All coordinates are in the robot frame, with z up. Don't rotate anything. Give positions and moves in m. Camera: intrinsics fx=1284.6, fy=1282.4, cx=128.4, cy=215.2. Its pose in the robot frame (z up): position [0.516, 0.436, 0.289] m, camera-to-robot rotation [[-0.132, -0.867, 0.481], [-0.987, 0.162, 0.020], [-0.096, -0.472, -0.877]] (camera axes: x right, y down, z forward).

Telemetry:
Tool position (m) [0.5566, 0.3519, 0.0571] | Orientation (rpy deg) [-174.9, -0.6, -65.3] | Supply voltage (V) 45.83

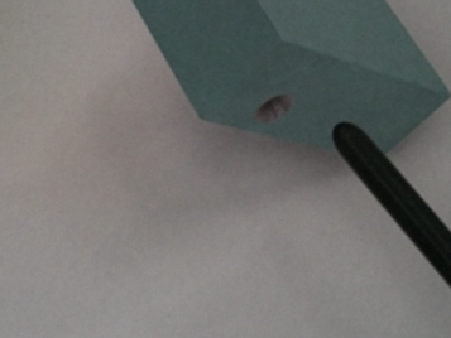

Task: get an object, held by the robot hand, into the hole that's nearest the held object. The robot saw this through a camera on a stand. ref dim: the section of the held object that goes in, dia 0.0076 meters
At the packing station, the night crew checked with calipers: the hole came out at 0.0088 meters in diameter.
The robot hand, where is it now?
[0.5566, 0.3519, 0.0571]
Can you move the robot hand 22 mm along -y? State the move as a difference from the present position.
[0.0000, -0.0220, 0.0000]
